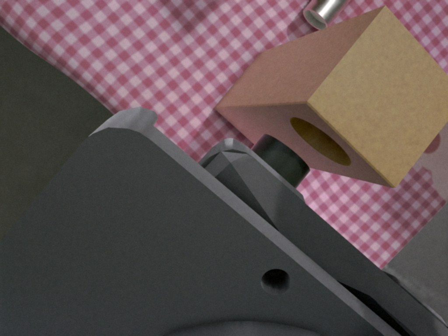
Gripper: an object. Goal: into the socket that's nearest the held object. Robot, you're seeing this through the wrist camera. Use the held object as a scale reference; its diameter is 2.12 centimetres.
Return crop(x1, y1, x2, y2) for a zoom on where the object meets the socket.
crop(230, 40, 380, 190)
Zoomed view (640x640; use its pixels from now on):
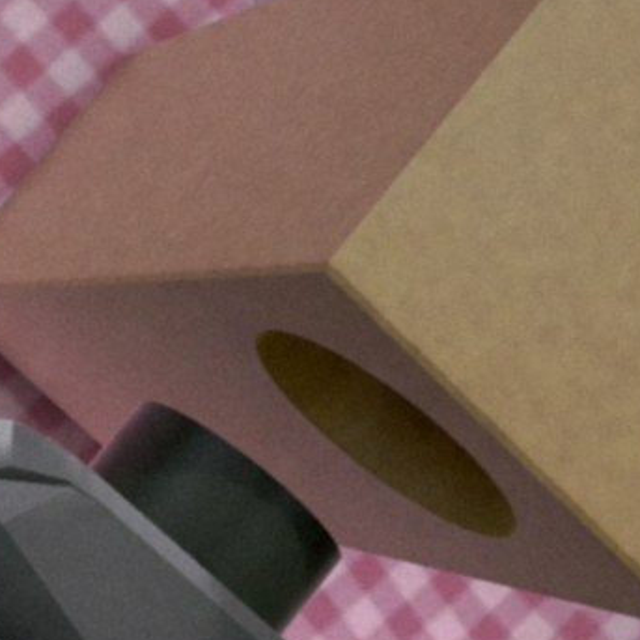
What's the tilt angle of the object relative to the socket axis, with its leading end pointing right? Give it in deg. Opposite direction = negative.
0
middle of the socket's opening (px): (382, 435)
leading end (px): (238, 482)
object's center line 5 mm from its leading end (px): (201, 529)
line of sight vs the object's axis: 79°
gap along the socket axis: 10.2 mm
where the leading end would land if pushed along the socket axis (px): (314, 389)
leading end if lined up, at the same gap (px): (305, 530)
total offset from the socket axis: 7.1 mm
